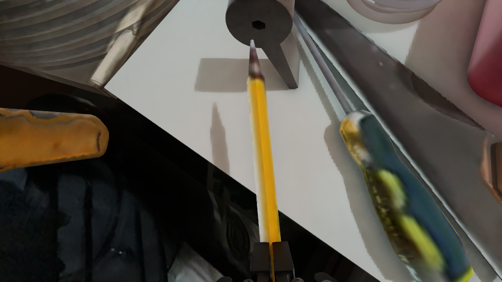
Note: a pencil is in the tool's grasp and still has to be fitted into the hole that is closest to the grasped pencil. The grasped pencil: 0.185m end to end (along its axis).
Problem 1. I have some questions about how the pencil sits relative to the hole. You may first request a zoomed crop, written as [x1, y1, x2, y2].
[200, 0, 300, 100]
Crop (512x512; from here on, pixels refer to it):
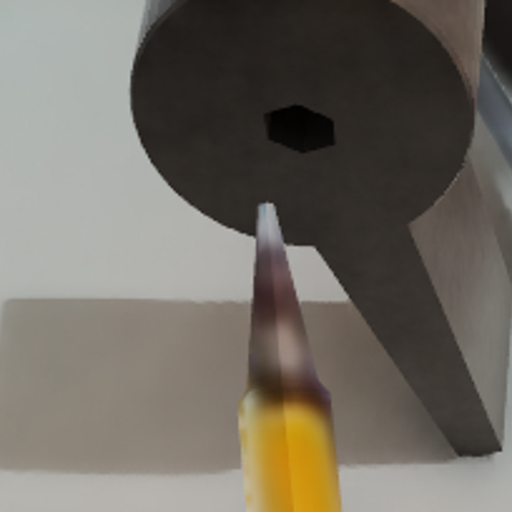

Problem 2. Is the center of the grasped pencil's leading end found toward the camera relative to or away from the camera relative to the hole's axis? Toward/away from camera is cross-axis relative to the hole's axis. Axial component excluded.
Away

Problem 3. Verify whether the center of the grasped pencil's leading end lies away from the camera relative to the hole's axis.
Yes

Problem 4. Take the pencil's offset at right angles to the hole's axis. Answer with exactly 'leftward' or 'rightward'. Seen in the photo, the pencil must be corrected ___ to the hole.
rightward

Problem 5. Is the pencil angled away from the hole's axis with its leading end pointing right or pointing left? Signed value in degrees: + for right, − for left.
-12

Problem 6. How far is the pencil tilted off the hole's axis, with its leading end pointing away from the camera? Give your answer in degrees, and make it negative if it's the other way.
-6

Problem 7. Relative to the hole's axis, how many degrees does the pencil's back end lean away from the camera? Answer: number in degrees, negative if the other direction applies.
6

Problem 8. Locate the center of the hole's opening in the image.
(299, 129)

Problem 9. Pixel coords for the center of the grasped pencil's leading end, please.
(266, 206)

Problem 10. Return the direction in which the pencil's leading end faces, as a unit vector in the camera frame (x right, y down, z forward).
[-0.08, -0.98, 0.17]

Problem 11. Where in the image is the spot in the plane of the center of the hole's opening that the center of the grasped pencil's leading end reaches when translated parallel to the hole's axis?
(277, 130)

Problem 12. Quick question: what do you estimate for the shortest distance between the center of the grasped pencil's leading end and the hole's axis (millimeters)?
2.6
